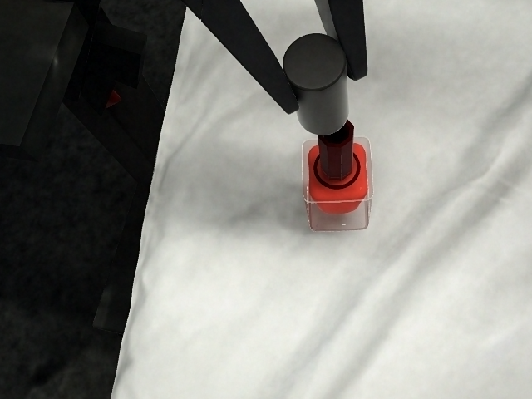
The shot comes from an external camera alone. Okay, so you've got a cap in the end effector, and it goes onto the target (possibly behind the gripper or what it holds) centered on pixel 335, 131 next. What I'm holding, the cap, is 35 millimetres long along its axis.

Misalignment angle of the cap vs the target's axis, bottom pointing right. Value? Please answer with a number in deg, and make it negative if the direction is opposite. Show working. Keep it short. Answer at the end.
Bottom at [323, 111]
30 mm back along its center line: [315, 68]
If it were straight, that would be at [319, 58]
The difference has a component of 4.4 px left
At about 3.69 px/mm, that's 4.4 / 3.69 = 1.2 mm
Its top leans asin(1.2 / 30) = 2° that way, so its bottom points right
Answer: 2
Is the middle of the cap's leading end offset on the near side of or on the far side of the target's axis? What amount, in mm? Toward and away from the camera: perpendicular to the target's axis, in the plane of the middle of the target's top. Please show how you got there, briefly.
Bottom at [323, 111], target at [335, 131]
Gap along the axis ≈ 12.2 mm
Pushed straight on, it lands at [324, 128]
Its miss has a component of 3.9 px to the far side
Scale that way ≈ 2.63 px/mm
Offset = 3.9 / 2.63 = 1.5 mm
Answer: Far side, 1.5 mm
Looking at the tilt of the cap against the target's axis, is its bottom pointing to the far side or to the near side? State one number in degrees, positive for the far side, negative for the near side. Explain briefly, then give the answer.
If it were straight, the cap would be seen about 28° from end-on
It's seen about 23° from end-on
Its top leans 28 - 23 = 5° to the near side, so its bottom points to the far side
Answer: 5
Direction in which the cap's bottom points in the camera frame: [0.17, 0.23, 0.96]
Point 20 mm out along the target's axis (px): [334, 102]
